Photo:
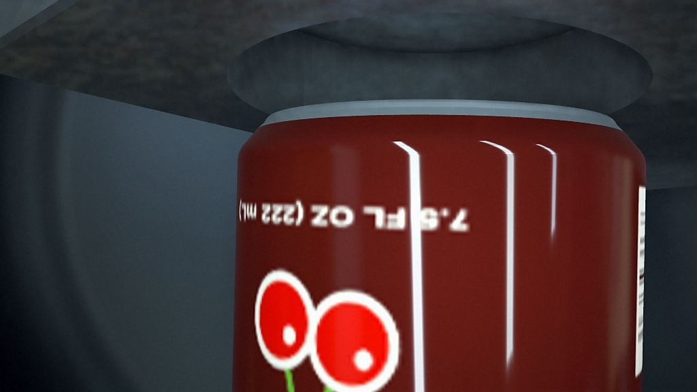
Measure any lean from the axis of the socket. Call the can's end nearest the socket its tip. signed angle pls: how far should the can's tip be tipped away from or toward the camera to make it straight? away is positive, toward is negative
+7.8°
